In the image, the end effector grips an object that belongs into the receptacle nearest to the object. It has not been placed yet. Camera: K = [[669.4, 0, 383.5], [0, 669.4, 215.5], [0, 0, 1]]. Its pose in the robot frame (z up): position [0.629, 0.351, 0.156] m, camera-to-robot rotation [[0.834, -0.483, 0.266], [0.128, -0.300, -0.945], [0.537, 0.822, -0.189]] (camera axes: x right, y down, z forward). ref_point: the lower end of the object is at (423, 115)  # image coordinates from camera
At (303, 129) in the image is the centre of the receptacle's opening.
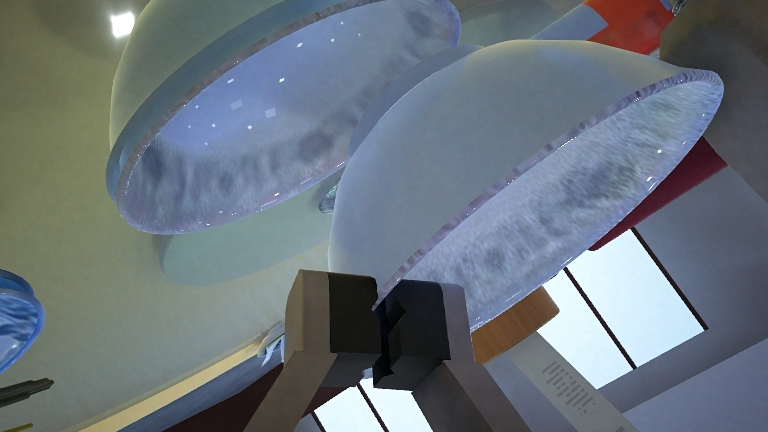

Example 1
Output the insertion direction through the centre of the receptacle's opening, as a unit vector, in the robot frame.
[0.00, 0.00, -1.00]

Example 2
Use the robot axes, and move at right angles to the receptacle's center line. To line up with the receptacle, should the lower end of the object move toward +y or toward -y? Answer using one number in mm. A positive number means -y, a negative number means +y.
22.0

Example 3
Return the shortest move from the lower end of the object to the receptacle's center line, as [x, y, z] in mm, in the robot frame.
[-25.5, -22.0, 0.0]

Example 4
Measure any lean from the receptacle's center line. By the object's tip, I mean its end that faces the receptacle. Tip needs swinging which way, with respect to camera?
Toward the camera.

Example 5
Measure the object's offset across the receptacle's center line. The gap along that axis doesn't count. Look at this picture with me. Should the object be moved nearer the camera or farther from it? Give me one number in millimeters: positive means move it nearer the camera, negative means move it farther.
-12.7 mm

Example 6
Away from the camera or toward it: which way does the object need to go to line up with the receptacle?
away

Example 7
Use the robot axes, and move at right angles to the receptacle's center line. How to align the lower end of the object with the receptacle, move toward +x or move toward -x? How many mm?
25.5 mm -x
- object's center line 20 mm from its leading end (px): (466, 168)
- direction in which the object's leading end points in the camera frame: [-0.55, -0.76, 0.36]
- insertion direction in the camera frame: [-0.54, -0.82, 0.19]
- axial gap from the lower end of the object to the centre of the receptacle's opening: 20.9 mm
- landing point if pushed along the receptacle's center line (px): (382, 56)
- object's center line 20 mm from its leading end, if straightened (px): (463, 173)
